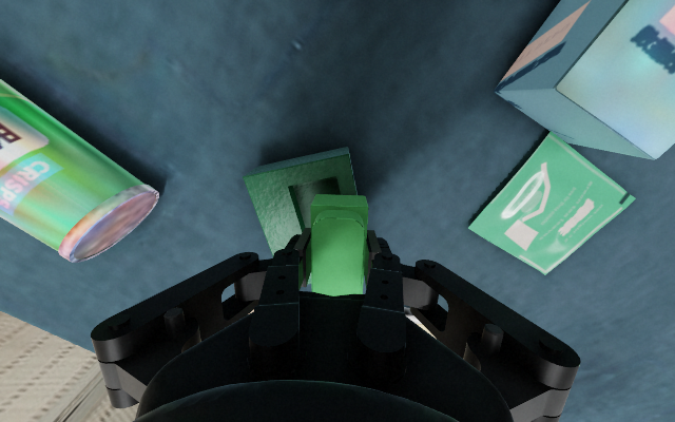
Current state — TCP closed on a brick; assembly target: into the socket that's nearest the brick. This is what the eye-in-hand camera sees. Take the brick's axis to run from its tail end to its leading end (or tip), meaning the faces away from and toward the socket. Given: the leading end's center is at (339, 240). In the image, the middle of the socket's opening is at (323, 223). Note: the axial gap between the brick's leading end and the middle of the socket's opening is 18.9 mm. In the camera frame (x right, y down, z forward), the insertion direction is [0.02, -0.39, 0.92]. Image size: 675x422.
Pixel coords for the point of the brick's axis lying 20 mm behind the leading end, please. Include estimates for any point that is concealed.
(338, 255)
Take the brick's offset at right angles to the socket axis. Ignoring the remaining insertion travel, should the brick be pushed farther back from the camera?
No.
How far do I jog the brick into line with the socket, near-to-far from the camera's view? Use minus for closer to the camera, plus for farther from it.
-2 mm
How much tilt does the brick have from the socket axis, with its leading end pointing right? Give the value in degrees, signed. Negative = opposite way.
1.3
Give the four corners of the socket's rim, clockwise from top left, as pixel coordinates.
(287, 186), (336, 176), (354, 256), (311, 264)
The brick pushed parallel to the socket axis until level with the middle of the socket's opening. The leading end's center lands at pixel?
(339, 227)
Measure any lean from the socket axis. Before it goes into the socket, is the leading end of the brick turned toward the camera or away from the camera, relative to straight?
away
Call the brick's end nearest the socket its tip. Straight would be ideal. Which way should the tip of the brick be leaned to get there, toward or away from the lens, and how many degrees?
Toward the lens, 3.7°
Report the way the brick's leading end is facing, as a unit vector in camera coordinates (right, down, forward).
[0.04, -0.33, 0.94]
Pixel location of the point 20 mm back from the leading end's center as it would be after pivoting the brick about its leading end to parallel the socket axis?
(338, 256)
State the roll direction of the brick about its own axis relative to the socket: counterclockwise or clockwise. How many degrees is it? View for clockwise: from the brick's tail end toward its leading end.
13.6° clockwise
